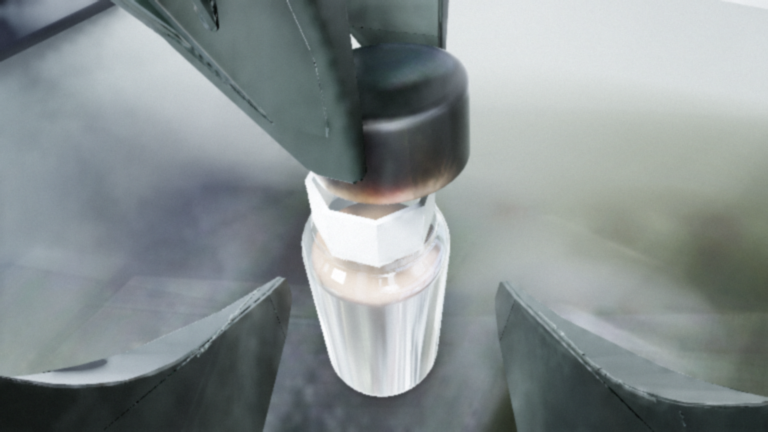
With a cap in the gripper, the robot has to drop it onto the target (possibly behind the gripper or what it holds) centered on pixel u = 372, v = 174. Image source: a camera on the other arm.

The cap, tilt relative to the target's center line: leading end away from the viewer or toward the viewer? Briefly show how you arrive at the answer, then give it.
Leading end at (389, 153)
10 mm back along its center line: (385, 115)
If it were straight, that would be at (389, 118)
The difference has a component of 3.4 px away from the viewer
At about 2.85 px/mm, that's 3.4 / 2.85 = 1.2 mm
Its back end leans asin(1.2 / 10) = 7° that way, so its leading end points toward the viewer
Final answer: Toward
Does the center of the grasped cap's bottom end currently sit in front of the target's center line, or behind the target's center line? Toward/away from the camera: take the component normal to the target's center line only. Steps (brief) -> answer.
Leading end at (389, 153), target at (372, 174)
Gap along the axis ≈ 4.5 mm
Pushed straight on, it lands at (390, 167)
Its miss has a component of 6.3 px away from the viewer
Scale that way ≈ 2.91 px/mm
Offset = 6.3 / 2.91 = 2.2 mm
Final answer: Behind
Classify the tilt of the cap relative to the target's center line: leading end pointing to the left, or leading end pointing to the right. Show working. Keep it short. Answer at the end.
Leading end at (389, 153)
10 mm back along its center line: (385, 115)
If it were straight, that would be at (389, 118)
The difference has a component of 4.1 px to the left
At about 4.6 px/mm, that's 4.1 / 4.6 = 0.9 mm
Its back end leans asin(0.9 / 10) = 5° that way, so its leading end points to the right
Final answer: Right
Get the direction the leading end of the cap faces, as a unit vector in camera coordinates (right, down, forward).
[0.11, 0.73, 0.67]
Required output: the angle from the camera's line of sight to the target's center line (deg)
46°
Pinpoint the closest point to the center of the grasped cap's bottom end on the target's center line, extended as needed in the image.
(371, 160)
